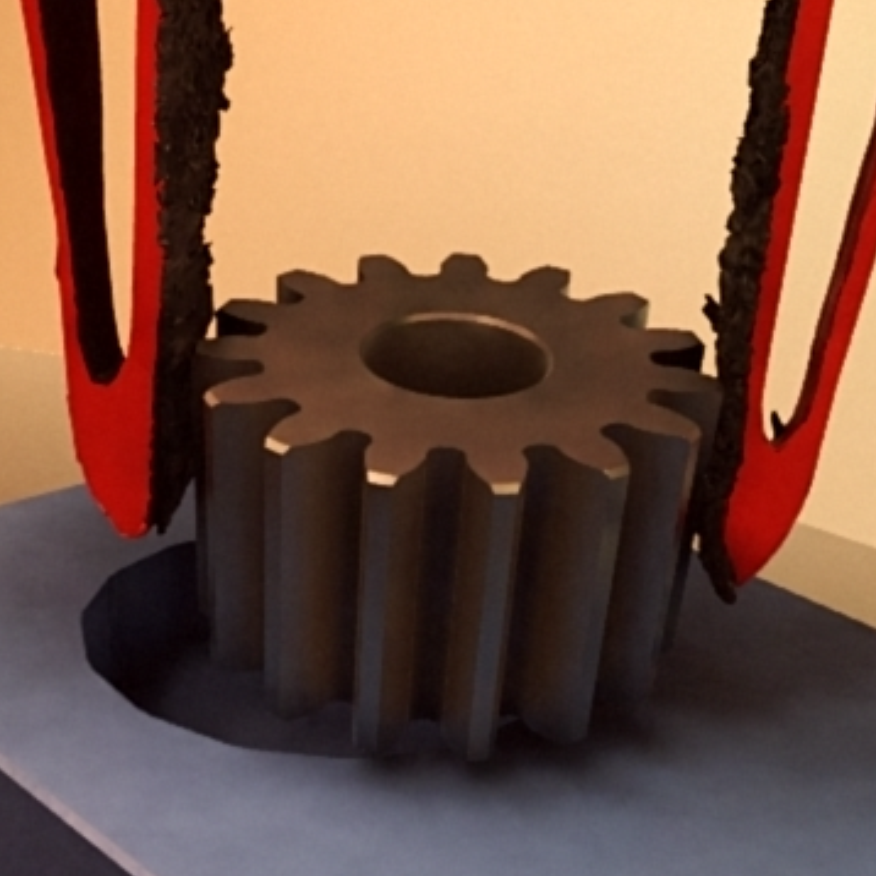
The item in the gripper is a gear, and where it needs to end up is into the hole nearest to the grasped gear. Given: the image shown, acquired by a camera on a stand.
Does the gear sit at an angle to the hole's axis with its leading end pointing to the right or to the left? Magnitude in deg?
right, 2°
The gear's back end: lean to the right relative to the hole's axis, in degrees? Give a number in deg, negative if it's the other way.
-2
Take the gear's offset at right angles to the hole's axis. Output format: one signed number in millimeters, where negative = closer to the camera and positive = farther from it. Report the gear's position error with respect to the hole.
-2.4
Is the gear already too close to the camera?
Yes
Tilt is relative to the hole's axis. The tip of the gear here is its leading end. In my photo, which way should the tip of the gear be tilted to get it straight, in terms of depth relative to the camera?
Toward the camera
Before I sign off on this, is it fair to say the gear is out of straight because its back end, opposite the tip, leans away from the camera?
No
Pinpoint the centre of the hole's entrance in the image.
[321, 628]
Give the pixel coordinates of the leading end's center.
[434, 612]
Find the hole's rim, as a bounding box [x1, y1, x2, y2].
[81, 529, 560, 758]
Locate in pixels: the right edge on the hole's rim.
[561, 649]
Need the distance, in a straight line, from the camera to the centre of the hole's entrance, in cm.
14.6 cm
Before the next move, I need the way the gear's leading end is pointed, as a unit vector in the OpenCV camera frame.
[-0.03, 0.79, 0.62]
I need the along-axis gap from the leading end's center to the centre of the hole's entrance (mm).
3.9 mm
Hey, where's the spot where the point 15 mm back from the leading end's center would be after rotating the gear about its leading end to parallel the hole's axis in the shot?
[451, 456]
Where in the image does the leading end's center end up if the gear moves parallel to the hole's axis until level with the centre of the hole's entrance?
[430, 650]
